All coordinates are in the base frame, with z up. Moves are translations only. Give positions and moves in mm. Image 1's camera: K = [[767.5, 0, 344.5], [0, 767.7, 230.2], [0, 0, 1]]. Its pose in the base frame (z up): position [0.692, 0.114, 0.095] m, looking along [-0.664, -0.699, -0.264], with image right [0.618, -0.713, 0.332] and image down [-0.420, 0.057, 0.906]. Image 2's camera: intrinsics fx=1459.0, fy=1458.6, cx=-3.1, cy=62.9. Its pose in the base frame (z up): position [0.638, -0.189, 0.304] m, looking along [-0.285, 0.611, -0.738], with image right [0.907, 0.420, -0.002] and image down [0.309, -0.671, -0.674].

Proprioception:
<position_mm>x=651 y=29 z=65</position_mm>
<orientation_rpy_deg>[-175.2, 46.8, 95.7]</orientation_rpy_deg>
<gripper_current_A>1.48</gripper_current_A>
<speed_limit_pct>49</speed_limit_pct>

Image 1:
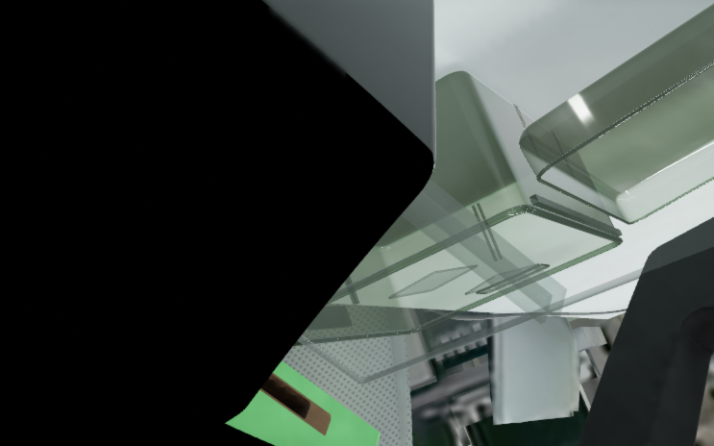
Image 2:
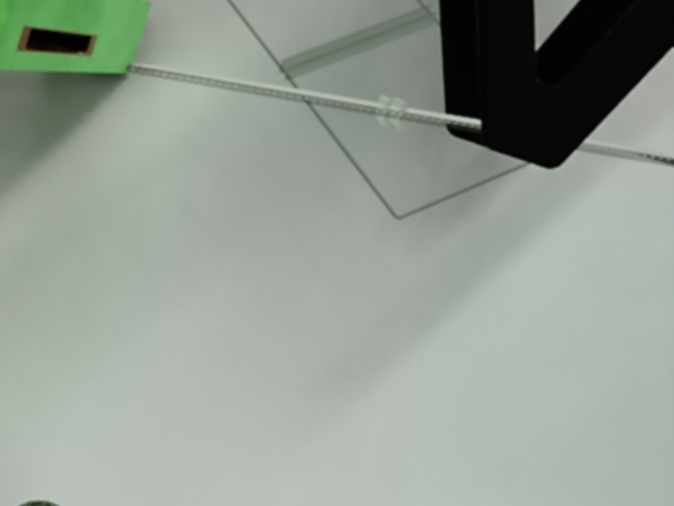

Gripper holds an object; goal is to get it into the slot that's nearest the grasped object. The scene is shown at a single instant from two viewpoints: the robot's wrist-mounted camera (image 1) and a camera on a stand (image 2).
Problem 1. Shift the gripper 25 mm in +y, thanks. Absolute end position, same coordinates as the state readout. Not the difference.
x=651 y=54 z=65
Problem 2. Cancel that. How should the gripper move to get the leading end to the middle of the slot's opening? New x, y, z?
x=632 y=29 z=65
